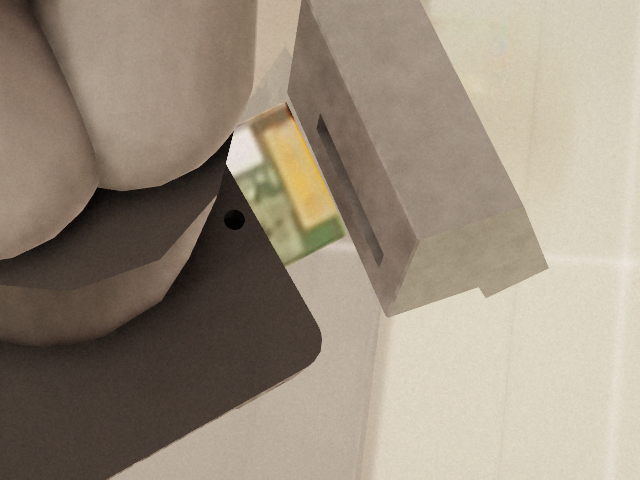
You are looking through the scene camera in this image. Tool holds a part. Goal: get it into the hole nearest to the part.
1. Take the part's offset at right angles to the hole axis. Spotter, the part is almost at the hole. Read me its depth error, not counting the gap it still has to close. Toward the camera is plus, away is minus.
-4.1 mm
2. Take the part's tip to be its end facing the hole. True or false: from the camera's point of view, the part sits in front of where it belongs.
False
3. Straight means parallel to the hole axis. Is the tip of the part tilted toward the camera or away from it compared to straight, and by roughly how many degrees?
Away from the camera, 3°
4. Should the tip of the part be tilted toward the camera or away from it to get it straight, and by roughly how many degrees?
Toward the camera, 3°
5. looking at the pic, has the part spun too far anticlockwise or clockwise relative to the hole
clockwise
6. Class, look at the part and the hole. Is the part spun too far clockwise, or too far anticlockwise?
clockwise
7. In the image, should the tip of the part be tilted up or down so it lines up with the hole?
down
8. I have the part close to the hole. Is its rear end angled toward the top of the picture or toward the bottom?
Bottom
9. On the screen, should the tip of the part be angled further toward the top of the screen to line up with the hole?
No
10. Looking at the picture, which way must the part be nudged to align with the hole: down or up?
Down
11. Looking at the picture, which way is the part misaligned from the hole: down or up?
Up
